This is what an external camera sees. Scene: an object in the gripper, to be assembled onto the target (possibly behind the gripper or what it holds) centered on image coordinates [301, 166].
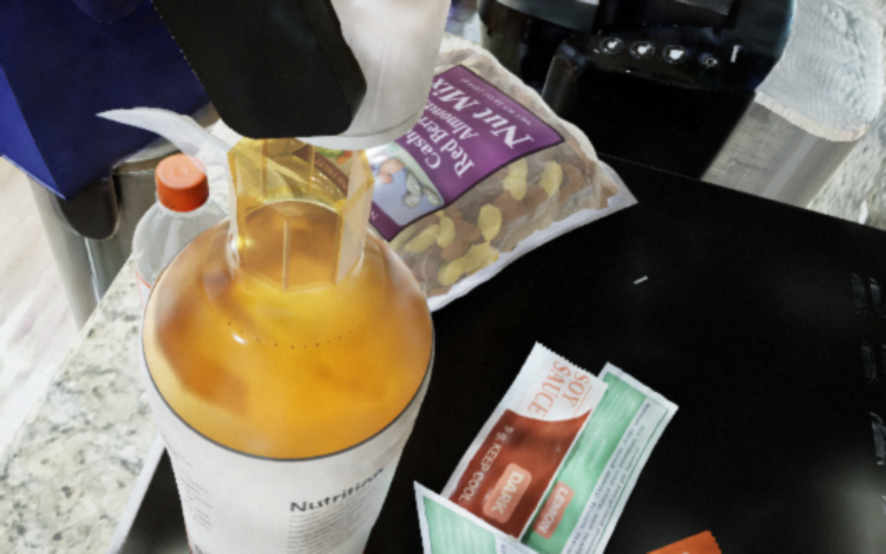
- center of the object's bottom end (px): (338, 80)
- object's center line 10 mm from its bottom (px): (344, 33)
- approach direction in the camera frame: [-0.17, 0.58, 0.80]

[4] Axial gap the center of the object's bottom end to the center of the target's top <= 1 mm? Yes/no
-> no
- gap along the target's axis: 14 mm
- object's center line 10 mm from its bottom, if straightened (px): (343, 31)
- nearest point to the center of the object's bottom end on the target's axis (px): (305, 107)
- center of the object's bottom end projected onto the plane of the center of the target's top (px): (332, 138)

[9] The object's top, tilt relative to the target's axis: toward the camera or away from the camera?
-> toward

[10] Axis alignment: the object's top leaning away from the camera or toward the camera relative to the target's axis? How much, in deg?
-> 2.5 degrees toward

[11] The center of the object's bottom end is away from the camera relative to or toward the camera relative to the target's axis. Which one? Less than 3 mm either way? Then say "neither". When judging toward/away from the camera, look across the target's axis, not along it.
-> away

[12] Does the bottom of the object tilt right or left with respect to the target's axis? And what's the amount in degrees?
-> 1.2 degrees left
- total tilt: 2.8 degrees
